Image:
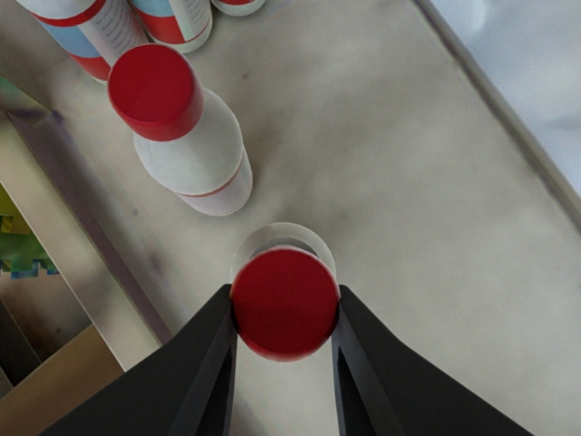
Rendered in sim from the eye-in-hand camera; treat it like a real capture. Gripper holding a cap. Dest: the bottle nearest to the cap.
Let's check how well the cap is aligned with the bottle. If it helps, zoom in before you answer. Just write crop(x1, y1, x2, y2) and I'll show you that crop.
crop(170, 190, 410, 430)
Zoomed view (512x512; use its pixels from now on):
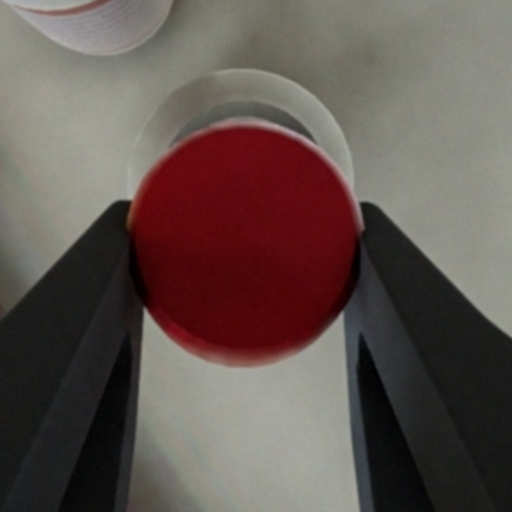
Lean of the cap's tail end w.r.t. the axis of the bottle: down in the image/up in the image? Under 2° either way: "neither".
Up
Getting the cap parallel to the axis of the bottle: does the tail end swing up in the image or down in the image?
Down
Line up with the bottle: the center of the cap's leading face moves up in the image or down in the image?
Up
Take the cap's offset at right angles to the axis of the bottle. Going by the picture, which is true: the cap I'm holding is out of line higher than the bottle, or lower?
lower
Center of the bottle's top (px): (244, 185)
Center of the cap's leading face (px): (244, 253)
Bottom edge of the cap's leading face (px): (244, 368)
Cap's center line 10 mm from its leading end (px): (245, 240)
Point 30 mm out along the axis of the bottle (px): (247, 189)
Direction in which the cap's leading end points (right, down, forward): [-0.02, 0.31, 0.95]
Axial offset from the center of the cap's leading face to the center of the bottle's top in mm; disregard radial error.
Can't tell exactly from nearly end-on: about 6 to 20 mm. A look from the side would help.
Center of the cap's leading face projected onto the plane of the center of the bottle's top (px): (243, 247)
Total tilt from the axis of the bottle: 12°
